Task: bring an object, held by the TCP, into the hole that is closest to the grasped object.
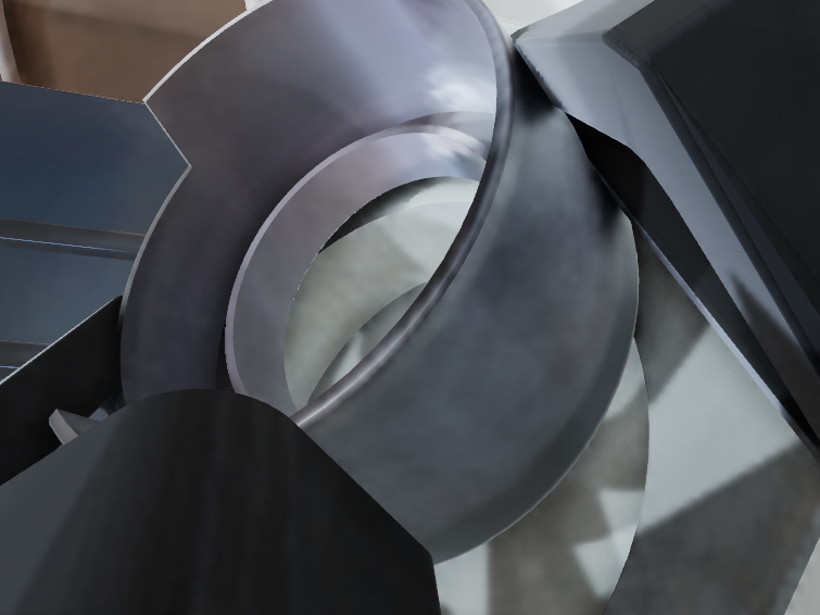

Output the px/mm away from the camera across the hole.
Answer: 5.8
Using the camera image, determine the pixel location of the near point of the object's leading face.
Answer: (600, 430)
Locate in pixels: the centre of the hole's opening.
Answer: (390, 429)
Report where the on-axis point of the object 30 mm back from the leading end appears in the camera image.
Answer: (284, 202)
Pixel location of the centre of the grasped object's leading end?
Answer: (406, 304)
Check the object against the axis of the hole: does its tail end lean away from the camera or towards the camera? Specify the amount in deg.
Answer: away, 1°
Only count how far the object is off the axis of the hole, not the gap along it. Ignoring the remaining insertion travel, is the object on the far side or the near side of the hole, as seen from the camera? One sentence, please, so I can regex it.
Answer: It is on the far side.
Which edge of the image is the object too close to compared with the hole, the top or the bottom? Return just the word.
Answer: top
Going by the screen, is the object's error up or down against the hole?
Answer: The error is up on the screen.
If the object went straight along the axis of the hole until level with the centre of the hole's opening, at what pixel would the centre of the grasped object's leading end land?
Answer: (421, 317)
